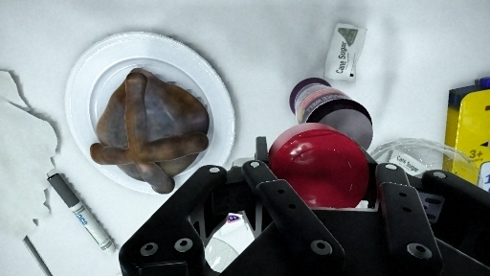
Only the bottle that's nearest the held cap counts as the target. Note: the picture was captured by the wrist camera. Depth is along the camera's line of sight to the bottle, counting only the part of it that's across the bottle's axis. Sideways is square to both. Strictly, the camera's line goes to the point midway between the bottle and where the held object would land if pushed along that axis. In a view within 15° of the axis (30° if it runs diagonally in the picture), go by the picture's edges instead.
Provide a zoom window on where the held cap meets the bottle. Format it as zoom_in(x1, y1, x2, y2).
zoom_in(180, 20, 430, 270)
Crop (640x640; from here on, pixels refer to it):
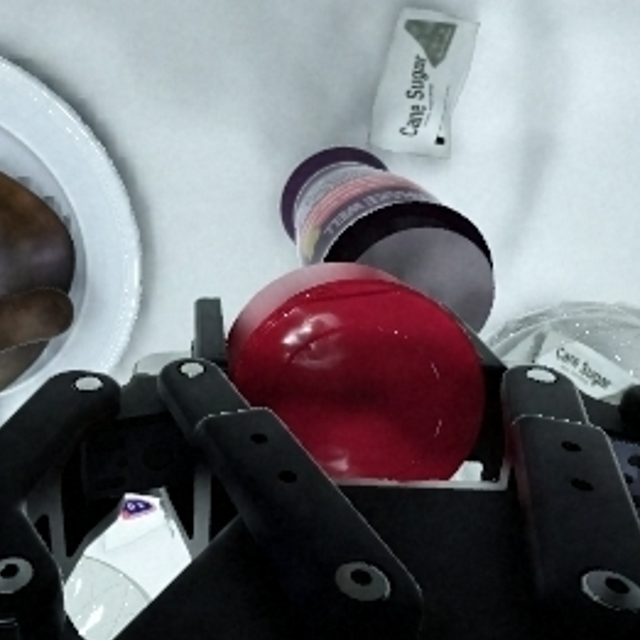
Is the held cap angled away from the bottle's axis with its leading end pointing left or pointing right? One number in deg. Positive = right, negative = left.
-6
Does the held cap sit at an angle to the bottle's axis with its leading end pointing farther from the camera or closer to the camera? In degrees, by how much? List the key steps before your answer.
If it were straight, the held cap would be seen about 31° from end-on
It's seen about 21° from end-on
Its tail end leans 31 - 21 = 10° closer to the camera, so its leading end points farther from the camera
Final answer: Farther, 10 degrees
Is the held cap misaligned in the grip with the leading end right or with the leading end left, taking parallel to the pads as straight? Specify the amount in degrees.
0 degrees
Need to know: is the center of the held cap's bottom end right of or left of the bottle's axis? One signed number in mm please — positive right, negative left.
-25.9
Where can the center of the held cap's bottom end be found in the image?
(331, 372)
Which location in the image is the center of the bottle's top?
(415, 301)
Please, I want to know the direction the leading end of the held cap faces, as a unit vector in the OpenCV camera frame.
[0.03, -0.20, 0.98]
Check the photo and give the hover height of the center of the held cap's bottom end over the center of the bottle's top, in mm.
38.9 mm
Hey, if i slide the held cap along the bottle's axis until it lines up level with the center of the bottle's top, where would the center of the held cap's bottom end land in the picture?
(304, 303)
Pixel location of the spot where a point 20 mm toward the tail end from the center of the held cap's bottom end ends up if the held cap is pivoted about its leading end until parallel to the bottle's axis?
(352, 422)
